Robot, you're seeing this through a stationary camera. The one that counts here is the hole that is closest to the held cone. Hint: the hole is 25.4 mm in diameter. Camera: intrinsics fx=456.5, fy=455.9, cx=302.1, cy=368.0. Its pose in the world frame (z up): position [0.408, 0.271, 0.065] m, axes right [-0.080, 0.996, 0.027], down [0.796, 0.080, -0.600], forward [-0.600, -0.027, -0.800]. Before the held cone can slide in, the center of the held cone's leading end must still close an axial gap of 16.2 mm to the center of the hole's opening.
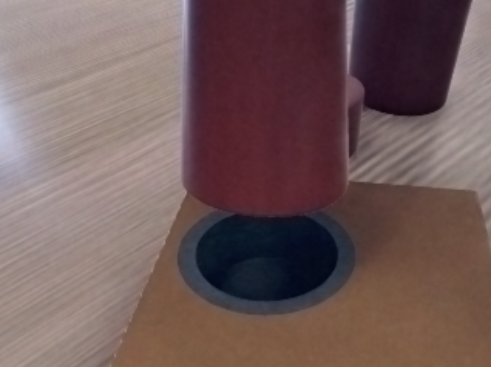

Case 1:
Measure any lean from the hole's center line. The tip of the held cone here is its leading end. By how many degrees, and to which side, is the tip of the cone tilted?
2° to the left
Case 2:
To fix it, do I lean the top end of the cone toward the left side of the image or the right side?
Left side
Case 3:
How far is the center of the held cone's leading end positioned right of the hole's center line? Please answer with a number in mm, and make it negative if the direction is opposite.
0
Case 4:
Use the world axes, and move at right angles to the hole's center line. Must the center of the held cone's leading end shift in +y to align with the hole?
No
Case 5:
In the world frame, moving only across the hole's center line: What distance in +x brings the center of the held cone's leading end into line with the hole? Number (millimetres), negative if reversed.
-4
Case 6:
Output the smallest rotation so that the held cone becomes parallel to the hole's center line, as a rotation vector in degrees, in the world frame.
[1, 8, 0]
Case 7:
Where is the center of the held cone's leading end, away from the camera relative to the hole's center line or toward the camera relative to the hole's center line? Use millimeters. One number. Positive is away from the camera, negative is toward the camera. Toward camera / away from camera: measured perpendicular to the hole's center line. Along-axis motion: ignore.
-4
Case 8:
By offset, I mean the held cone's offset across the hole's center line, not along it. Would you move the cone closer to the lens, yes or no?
No
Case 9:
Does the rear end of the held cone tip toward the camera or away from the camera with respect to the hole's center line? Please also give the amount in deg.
Away, 7 degrees
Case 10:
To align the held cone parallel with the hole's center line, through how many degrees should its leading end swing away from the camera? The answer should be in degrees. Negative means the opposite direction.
+7
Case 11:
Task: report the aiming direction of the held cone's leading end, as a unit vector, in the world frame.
[0.13, -0.02, -0.99]
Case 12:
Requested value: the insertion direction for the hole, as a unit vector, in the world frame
[0.00, 0.00, -1.00]
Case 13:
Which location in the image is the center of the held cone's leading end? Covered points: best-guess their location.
[265, 178]
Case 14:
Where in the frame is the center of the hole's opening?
[267, 250]
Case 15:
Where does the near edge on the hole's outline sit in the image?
[269, 301]
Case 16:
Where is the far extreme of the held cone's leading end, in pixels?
[263, 147]
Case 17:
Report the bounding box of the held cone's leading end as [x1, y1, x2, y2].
[181, 147, 347, 218]
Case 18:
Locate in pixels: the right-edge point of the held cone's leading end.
[347, 180]
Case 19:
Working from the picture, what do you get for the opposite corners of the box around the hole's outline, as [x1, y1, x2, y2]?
[195, 209, 338, 301]
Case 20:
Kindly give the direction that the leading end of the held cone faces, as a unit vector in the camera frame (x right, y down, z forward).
[-0.06, 0.70, 0.71]
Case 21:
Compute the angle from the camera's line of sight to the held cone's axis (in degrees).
67 degrees
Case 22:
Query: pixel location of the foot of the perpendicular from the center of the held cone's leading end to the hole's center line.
[263, 164]
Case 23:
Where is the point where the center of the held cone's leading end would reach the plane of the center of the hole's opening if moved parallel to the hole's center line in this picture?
[269, 264]
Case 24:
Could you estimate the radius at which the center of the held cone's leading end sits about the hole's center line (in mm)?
4 mm
